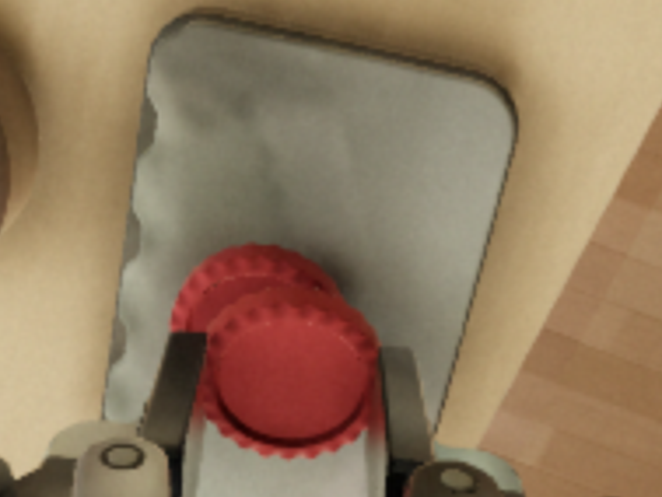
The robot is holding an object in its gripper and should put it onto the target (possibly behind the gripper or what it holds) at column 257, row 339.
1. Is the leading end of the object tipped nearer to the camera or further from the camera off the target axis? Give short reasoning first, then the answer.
Leading end at (291, 363)
10 mm back along its center line: (289, 400)
If it were straight, that would be at (284, 396)
The difference has a component of 3.7 px further from the camera
At about 5.22 px/mm, that's 3.7 / 5.22 = 0.7 mm
Its rear end leans asin(0.7 / 10) = 4° that way, so its leading end points nearer to the camera
=> nearer
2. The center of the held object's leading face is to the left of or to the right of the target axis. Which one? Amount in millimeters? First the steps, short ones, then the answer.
Leading end at (291, 363), target at (257, 339)
Gap along the axis ≈ 5.5 mm
Pushed straight on, it lands at (294, 346)
Its miss has a component of 37.7 px to the right
Scale that way ≈ 5.66 px/mm
Offset = 37.7 / 5.66 = 6.7 mm
=> right, 6.7 mm
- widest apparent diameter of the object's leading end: 186 px
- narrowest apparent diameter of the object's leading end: 151 px
